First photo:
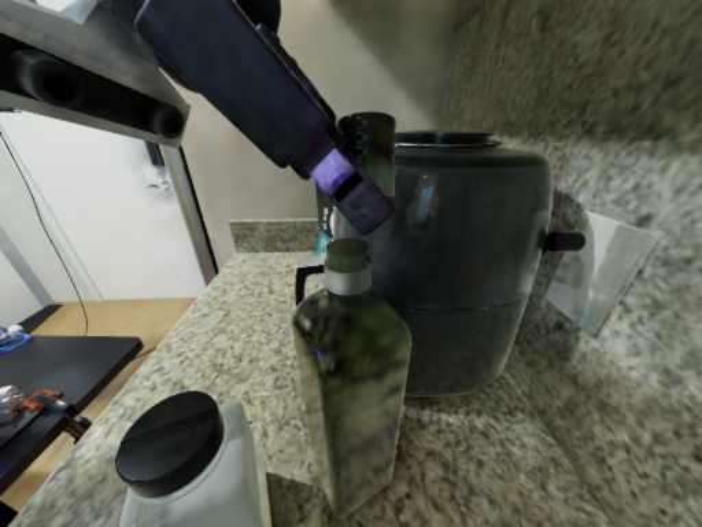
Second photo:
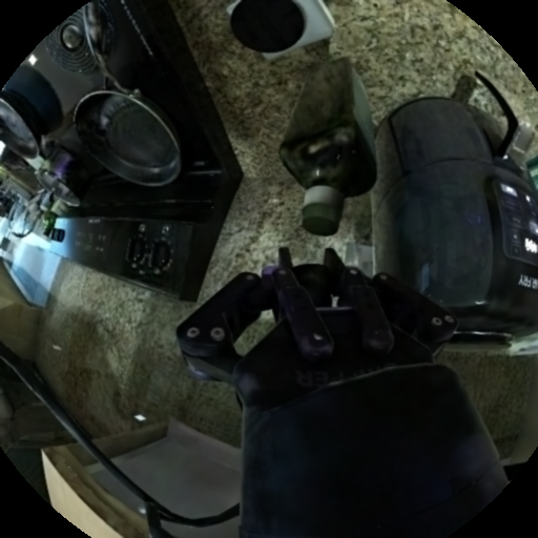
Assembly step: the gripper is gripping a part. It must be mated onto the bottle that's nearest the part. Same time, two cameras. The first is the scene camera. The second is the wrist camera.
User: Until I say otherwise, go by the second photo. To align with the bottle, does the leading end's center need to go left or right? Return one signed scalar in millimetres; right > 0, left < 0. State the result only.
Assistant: 2.1

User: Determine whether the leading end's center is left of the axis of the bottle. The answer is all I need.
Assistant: Yes

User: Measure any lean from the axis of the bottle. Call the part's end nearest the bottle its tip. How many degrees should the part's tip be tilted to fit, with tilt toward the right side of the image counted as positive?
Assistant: 14°

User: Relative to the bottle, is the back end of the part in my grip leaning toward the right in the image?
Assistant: Yes

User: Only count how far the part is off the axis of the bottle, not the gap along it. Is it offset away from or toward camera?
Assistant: Away
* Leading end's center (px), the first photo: (366,196)
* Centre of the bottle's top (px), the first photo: (347,246)
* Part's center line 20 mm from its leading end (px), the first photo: (366,158)
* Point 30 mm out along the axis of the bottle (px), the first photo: (346,198)
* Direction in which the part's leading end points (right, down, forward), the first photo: [0.02, 0.97, 0.24]
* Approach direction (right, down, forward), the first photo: [0.01, 0.88, 0.48]
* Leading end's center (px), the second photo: (308,271)
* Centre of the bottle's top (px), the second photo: (320,227)
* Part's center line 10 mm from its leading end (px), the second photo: (309,285)
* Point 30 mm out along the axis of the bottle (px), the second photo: (313,264)
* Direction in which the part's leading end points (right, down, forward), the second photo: [0.00, -0.93, 0.37]
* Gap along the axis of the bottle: 31.5 mm
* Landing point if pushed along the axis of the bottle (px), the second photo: (316,233)
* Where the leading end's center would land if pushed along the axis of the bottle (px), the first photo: (365,248)
